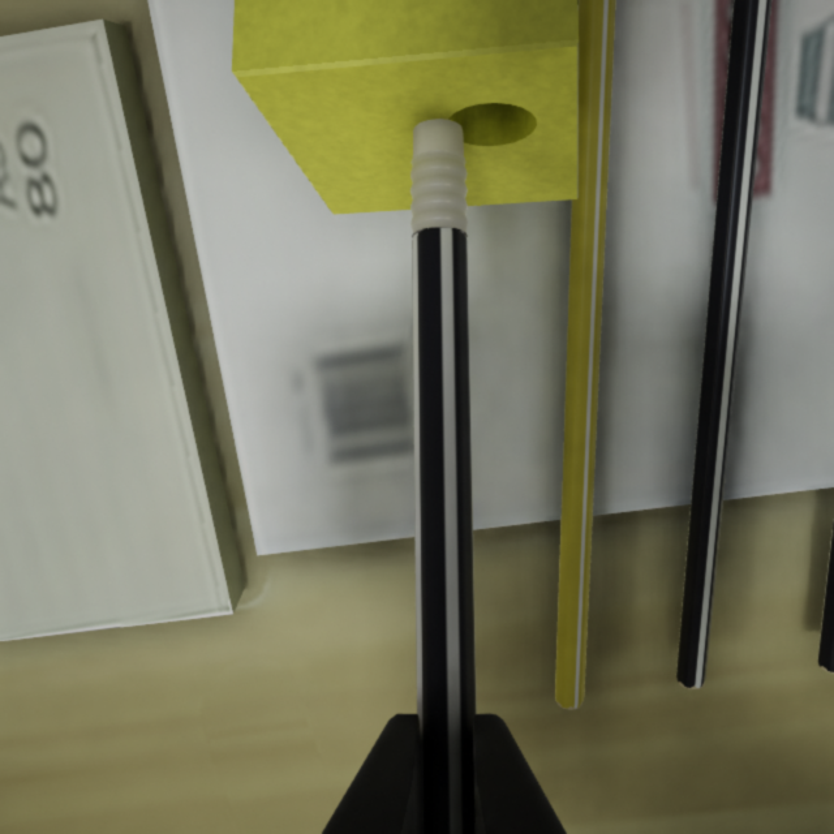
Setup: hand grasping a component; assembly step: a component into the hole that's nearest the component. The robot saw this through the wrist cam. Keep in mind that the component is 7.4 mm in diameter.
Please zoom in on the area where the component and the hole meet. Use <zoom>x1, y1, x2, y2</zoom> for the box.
<zoom>260, 40, 640, 420</zoom>
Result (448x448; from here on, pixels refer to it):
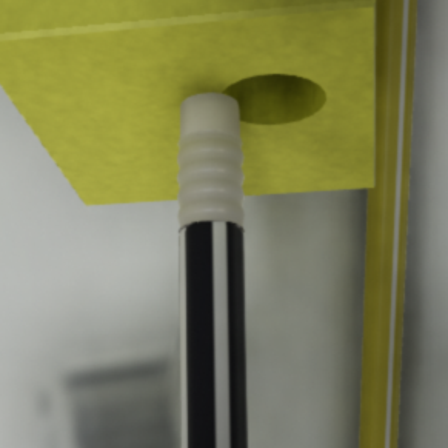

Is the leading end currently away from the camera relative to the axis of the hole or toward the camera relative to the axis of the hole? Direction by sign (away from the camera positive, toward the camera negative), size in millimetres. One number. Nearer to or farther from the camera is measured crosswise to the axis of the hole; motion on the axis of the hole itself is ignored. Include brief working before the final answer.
Leading end at (209, 101), hole at (272, 100)
Gap along the axis ≈ 0.3 mm
Pushed straight in, it lands at (209, 99)
Its miss has a component of 2.9 px toward the camera
Scale that way ≈ 4.23 px/mm
Offset = 2.9 / 4.23 = 0.7 mm
So: -0.7

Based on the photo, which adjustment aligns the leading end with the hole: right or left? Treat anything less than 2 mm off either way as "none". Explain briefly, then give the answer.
Leading end at (209, 101), hole at (272, 100)
Gap along the axis ≈ 0.3 mm
Pushed straight in, it lands at (209, 99)
Its miss has a component of 62.9 px left
Scale that way ≈ 8.93 px/mm
Offset = 62.9 / 8.93 = 7.0 mm
So: right

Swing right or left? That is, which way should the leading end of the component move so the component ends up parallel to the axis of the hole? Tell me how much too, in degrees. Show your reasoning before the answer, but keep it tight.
Leading end at (209, 101)
30 mm back along its center line: (213, 363)
If it were straight, that would be at (209, 363)
The difference has a component of 4.2 px right
At about 9.29 px/mm, that's 4.2 / 9.29 = 0.5 mm
Its back end leans asin(0.5 / 30) = 1° that way, so its leading end points left
So: right, 1°
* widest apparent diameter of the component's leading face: 59 px
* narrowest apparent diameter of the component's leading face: 28 px
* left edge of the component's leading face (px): (179, 102)
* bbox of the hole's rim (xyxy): [218, 74, 326, 124]
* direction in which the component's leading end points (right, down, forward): [-0.01, -0.99, 0.15]
